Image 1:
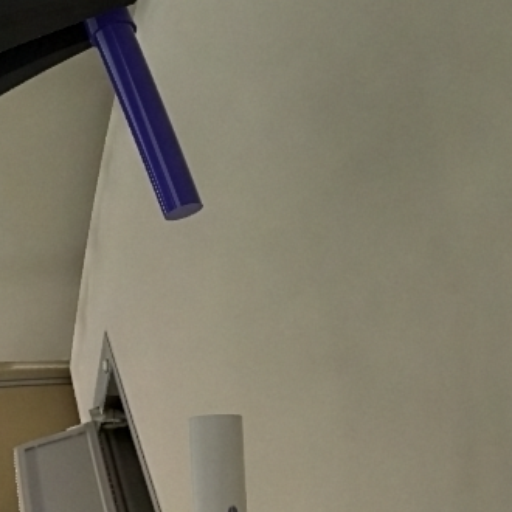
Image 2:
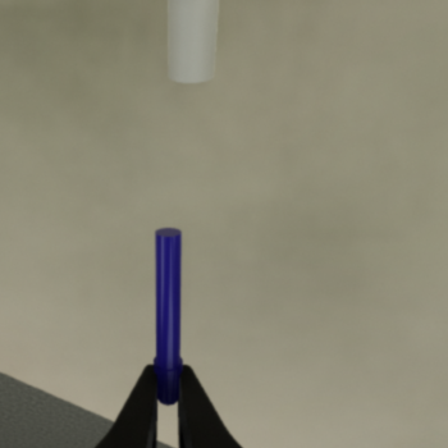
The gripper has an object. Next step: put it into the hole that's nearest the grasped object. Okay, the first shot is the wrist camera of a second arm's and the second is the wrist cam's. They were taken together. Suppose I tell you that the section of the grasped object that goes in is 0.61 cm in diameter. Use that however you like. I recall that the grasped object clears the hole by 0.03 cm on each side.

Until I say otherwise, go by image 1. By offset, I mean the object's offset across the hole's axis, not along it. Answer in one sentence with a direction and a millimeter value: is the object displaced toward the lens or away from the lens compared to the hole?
It is displaced 6 mm toward the lens.
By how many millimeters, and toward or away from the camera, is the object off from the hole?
6 mm toward the camera.
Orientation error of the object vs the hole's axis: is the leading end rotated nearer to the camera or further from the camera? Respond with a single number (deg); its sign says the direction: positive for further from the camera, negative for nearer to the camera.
7
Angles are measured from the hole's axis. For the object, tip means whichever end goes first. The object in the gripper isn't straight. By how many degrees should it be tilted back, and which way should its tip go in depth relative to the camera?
7°, tip toward the camera
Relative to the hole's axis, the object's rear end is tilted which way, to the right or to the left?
left
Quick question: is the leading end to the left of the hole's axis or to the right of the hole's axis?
left
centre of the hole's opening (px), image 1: (215, 417)
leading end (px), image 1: (183, 212)
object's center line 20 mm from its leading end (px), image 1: (143, 107)
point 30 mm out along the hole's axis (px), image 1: (206, 234)
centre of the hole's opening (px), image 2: (191, 76)
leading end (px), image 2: (168, 232)
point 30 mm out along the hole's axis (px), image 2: (187, 213)
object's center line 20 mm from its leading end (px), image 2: (168, 307)
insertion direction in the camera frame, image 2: [-0.04, -0.75, -0.66]
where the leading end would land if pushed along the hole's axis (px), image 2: (166, 85)
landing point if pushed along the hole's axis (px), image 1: (192, 413)
